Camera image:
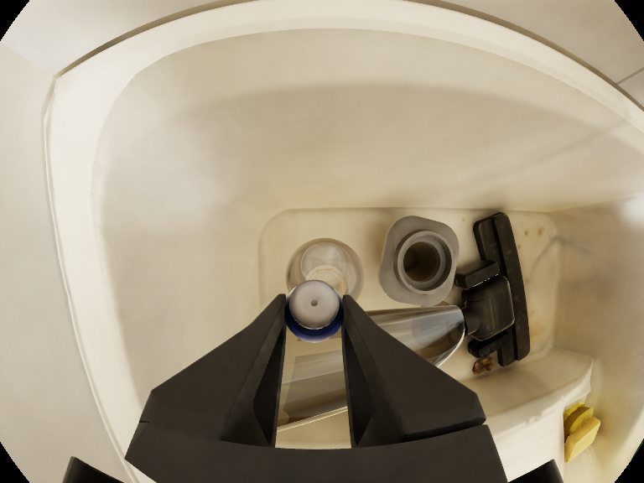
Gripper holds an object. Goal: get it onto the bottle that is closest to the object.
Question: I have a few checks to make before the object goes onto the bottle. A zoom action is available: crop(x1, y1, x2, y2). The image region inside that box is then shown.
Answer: crop(260, 230, 420, 390)
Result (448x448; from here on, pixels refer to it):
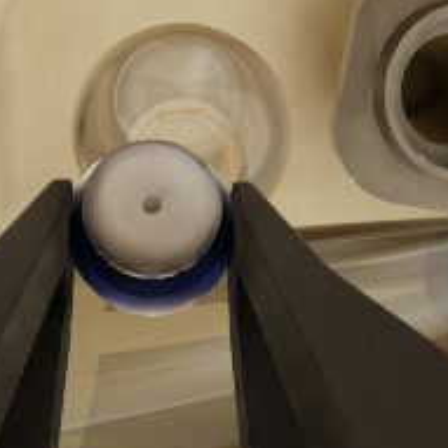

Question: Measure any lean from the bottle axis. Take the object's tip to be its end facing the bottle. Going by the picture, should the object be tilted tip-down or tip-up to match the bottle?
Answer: tip-up

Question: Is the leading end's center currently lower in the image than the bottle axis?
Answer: Yes

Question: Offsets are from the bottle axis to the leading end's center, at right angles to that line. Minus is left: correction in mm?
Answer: 6 mm

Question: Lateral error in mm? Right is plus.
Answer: -6 mm

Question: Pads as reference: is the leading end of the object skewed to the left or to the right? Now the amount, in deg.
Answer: 0°

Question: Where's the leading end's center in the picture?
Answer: (151, 238)

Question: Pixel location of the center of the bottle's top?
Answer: (183, 167)

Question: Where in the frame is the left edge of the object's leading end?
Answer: (73, 237)

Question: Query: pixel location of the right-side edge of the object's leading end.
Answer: (229, 238)

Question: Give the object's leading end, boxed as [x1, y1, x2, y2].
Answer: [73, 164, 229, 315]

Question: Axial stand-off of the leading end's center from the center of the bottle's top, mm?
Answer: Can't tell exactly when looking along the axis: probably 5 to 20 mm. A side view would settle it.

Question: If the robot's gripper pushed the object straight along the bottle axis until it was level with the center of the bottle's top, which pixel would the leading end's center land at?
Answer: (153, 217)
